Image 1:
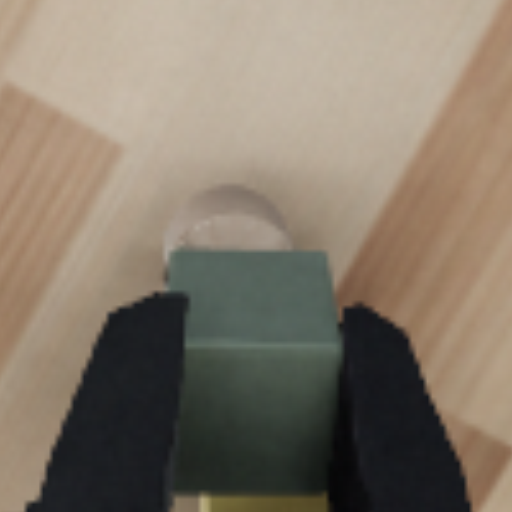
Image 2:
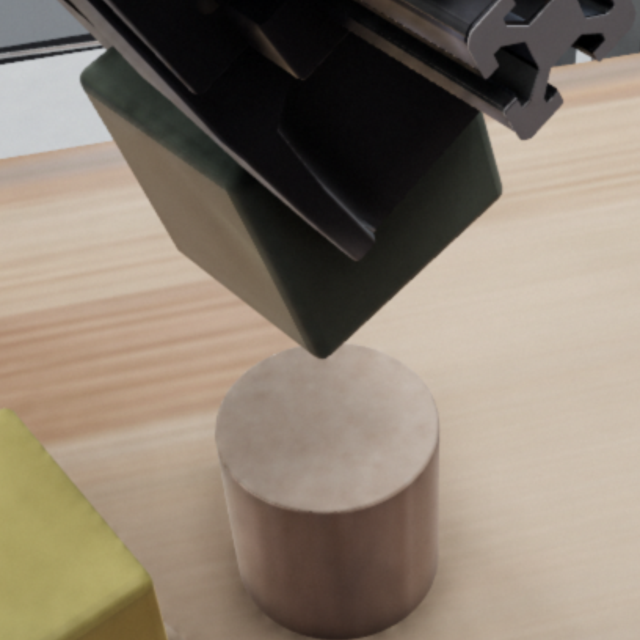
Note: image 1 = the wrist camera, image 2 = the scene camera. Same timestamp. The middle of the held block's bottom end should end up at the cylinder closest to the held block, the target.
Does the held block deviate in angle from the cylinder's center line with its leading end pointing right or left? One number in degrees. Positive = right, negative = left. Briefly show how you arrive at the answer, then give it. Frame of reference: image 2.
Leading end at (336, 221)
10 mm back along its center line: (309, 161)
If it were straight, that would be at (332, 149)
The difference has a component of 23.3 px left
At about 9.48 px/mm, that's 23.3 / 9.48 = 2.5 mm
Its rear end leans asin(2.5 / 10) = 14° that way, so its leading end points right
So: 14
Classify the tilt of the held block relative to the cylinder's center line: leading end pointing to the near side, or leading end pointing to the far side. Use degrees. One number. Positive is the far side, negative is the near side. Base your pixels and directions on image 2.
8
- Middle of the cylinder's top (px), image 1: (233, 282)
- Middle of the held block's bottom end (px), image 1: (246, 318)
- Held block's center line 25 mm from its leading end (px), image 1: (248, 414)
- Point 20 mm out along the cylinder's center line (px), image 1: (239, 314)
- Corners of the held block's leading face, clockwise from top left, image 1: (169, 244), (329, 249), (317, 387), (166, 383)
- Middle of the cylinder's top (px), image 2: (326, 421)
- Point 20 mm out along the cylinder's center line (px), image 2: (318, 308)
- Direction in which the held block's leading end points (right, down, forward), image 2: [0.28, 0.59, 0.76]
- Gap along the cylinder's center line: 31.7 mm
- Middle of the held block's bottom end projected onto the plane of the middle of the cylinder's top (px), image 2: (347, 409)
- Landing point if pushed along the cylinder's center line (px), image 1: (235, 267)
